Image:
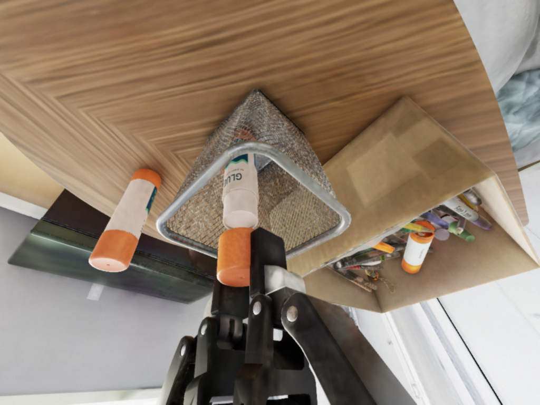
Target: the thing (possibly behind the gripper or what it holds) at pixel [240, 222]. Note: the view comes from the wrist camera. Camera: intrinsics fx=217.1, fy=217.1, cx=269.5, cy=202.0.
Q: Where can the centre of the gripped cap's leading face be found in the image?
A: [241, 239]
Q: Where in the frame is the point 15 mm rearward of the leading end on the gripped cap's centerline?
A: [241, 262]
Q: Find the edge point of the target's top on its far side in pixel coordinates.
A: [240, 232]
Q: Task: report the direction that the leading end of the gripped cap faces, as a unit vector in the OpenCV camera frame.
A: [-0.09, -0.74, 0.66]
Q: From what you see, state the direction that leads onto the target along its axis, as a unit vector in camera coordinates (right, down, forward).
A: [-0.08, -0.74, 0.67]
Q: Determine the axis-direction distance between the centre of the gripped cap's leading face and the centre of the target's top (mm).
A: 15.7
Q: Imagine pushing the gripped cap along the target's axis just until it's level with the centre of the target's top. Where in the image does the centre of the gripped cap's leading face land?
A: [241, 219]
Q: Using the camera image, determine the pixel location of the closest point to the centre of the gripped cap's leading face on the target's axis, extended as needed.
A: [240, 241]
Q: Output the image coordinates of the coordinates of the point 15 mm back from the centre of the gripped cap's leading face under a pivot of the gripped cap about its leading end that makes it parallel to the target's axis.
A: [241, 262]
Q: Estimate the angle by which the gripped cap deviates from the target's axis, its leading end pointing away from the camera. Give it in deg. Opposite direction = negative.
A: -1
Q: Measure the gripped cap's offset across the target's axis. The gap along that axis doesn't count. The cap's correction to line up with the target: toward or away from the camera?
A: Away
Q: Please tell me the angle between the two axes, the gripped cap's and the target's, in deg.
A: 1
